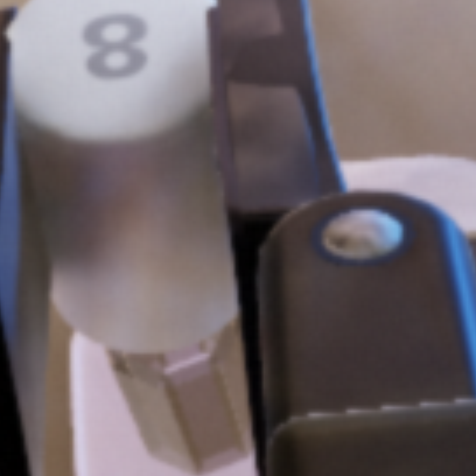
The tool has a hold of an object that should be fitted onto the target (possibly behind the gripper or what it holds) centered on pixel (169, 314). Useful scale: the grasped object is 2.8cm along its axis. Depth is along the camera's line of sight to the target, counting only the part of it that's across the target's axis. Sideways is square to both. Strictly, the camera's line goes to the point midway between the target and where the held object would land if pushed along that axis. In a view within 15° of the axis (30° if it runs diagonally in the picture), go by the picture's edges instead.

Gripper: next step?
Swing the object's back end 6° left and 10° towards the camera, pivoting on its leading end. Move the object 1.7 mm away from the camera. Then slide it straight on.
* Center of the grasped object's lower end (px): [153, 259]
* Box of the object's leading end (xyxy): [45, 169, 261, 355]
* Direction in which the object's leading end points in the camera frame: [0.07, 0.71, 0.70]
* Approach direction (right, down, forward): [0.11, 0.56, 0.82]
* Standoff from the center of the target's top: 15.8 mm
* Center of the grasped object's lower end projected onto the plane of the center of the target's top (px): [179, 329]
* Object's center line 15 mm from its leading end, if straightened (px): [125, 182]
